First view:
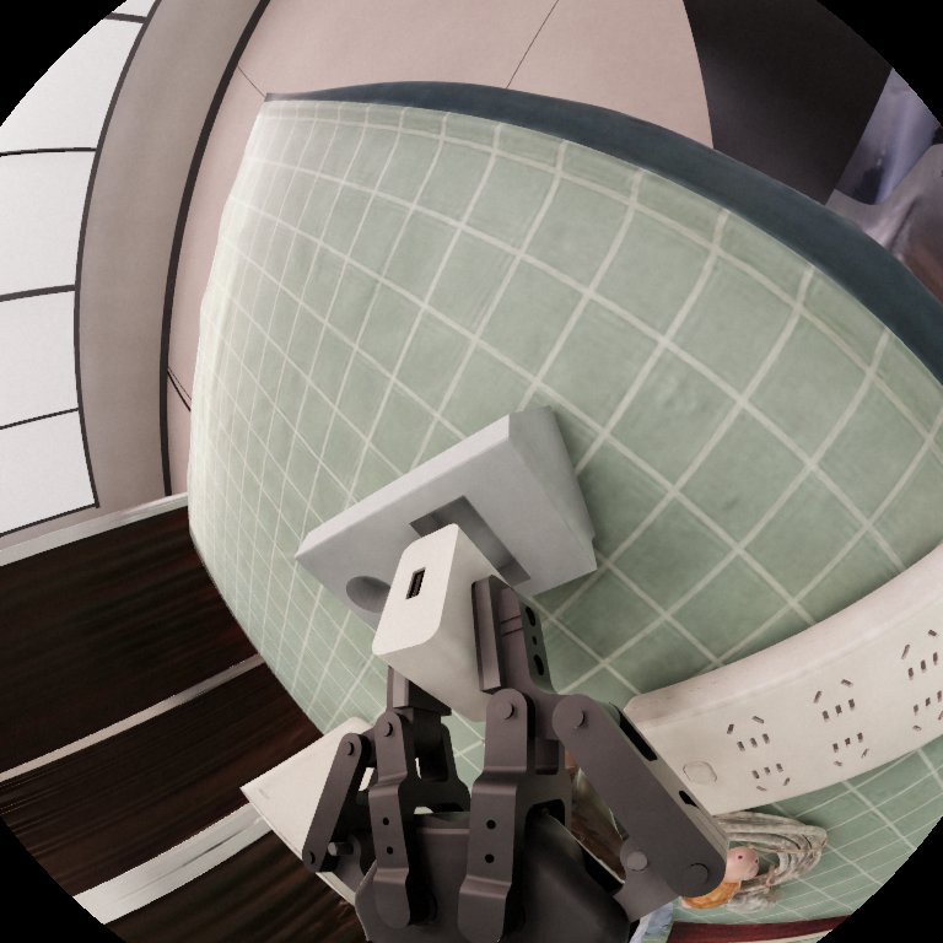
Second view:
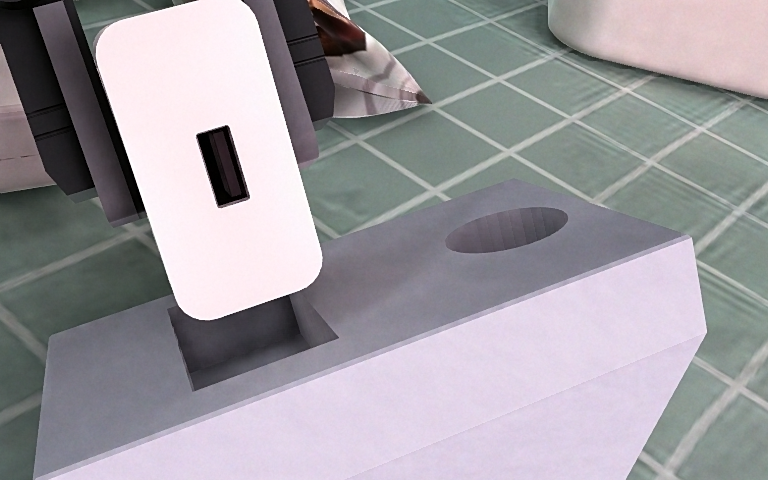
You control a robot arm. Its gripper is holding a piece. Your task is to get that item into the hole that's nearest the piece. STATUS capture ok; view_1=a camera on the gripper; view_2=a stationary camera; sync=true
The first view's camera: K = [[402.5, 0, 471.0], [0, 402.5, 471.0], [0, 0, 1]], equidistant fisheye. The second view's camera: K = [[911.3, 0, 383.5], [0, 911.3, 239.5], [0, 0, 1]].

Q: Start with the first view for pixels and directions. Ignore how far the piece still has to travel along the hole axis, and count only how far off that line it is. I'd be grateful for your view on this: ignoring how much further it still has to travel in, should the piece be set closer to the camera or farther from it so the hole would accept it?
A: closer
